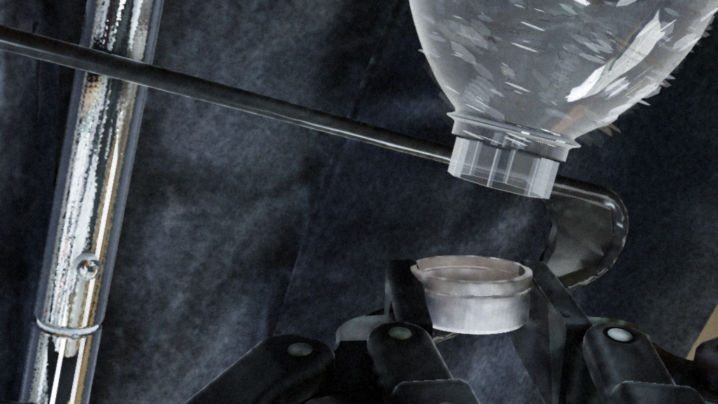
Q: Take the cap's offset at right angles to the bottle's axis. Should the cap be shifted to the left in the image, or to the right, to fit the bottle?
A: It should be shifted to the right.

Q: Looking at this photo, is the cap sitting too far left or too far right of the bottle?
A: It's sitting too far left.

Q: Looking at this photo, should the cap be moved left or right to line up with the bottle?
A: It should be moved right.

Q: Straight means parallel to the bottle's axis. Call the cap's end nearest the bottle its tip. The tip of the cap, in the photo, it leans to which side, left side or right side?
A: left
